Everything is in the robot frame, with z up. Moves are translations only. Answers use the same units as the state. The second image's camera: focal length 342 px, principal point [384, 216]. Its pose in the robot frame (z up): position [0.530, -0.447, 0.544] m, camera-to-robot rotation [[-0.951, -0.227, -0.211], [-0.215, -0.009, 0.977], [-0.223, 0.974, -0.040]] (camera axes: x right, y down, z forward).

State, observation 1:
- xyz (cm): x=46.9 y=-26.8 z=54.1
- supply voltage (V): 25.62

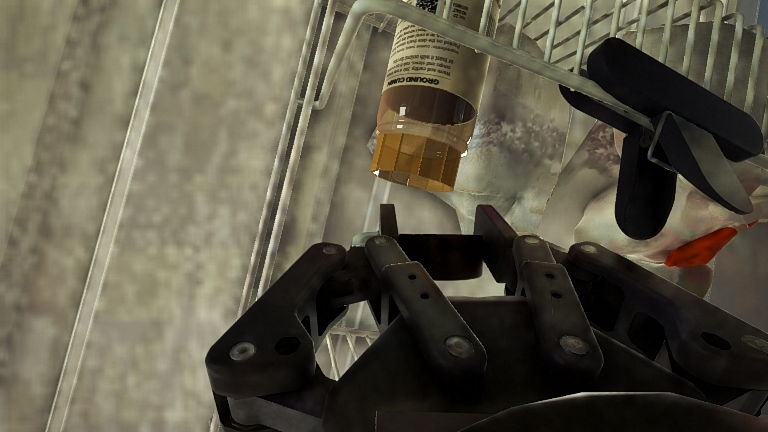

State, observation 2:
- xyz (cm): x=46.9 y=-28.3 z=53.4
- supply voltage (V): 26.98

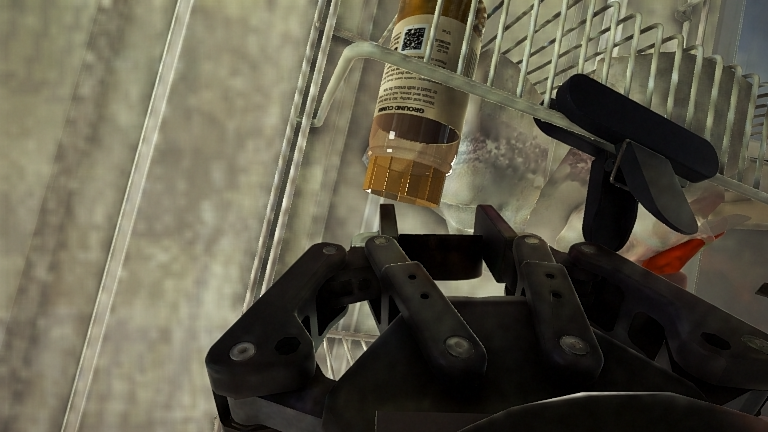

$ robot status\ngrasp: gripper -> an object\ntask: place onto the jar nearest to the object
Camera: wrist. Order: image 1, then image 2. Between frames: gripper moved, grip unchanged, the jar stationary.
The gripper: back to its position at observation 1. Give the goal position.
x=46.9 y=-26.8 z=54.1
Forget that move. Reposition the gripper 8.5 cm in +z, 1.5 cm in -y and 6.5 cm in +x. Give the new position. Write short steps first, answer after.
Now at x=46.9 y=-28.3 z=53.4
Move by x=6.5 y=-1.5 z=8.5
x: 46.9 + 6.5 = 53.4
y: -28.3 - 1.5 = -29.8
z: 53.4 + 8.5 = 61.9
=> x=53.4 y=-29.8 z=61.9
